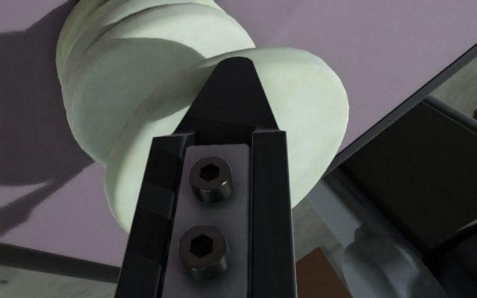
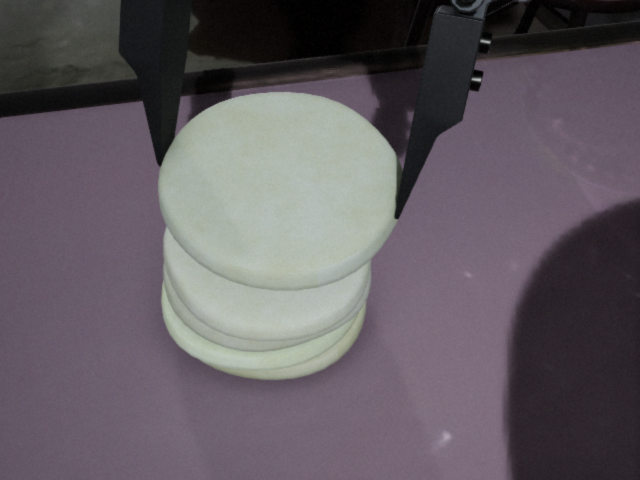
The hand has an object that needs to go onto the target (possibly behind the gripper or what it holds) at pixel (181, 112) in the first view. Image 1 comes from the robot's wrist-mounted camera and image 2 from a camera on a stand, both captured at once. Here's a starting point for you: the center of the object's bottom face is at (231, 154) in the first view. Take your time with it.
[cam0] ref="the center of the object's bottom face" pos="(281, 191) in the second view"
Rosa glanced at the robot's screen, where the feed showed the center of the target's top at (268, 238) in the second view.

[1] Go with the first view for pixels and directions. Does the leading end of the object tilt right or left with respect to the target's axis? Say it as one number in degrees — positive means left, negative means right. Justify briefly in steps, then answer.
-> Leading end at (231, 154)
10 mm back along its center line: (246, 177)
If it were straight, that would be at (245, 177)
The difference has a component of 0.8 px right
At about 3.45 px/mm, that's 0.8 / 3.45 = 0.2 mm
Its rear end leans asin(0.2 / 10) = 1° that way, so its leading end points left
So: 1
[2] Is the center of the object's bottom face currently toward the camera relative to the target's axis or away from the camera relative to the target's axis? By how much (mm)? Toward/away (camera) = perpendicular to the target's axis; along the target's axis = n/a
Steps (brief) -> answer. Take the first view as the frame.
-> The first view: leading end at (231, 154), target at (181, 112)
The second view: leading end at (281, 191), target at (268, 238)
Let g be the gap along the axis, d the offset away from the first view's camera, and s the offset to the right in the first view
s ≈ 7.9 mm
In the first view it looks 18.1 mm out along the axis: 0.68 g + 0.74 d - 0.03 s = 18.1
In the second view it looks 4.2 mm across the axis (right is positive): -0.99 d - 0.13 s = 4.2
Solving: g = 32.7 mm, d = -5.3 mm
So: Toward, 5.3 mm
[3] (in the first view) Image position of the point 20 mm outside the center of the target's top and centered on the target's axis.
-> (200, 148)
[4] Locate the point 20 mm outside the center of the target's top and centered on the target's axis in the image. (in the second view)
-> (268, 199)
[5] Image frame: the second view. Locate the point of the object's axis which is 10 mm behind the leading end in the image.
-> (281, 168)
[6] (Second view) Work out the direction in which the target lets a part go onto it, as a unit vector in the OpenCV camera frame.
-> [-0.04, 0.64, 0.77]
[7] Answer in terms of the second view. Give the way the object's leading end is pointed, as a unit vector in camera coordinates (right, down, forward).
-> [-0.04, 0.62, 0.78]
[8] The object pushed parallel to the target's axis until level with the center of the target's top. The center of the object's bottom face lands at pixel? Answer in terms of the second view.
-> (281, 257)
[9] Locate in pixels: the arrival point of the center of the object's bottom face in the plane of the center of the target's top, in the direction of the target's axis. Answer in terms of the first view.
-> (195, 92)
